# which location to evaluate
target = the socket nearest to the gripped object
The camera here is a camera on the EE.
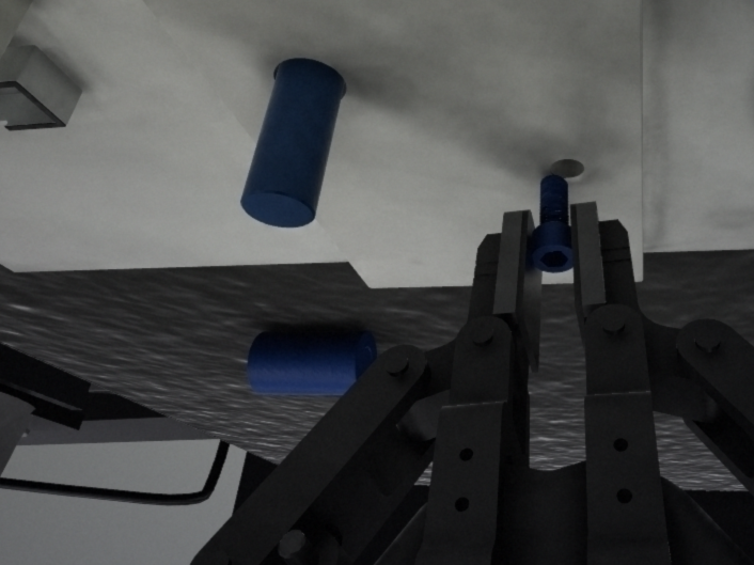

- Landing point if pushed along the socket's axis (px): [554, 176]
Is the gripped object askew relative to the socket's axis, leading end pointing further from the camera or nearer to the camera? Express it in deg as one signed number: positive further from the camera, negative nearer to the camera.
11
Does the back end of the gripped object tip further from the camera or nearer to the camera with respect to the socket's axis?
Nearer
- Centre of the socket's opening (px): [567, 169]
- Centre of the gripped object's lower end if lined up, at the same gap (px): [567, 176]
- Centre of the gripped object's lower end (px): [554, 183]
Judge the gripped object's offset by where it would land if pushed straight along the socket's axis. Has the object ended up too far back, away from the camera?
Yes
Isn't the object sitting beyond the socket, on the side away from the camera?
Yes
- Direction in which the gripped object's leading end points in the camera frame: [0.04, -0.74, 0.67]
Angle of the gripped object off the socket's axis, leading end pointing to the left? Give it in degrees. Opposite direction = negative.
1
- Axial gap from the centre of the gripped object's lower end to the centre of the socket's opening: 2.3 mm
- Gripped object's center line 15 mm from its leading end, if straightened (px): [553, 230]
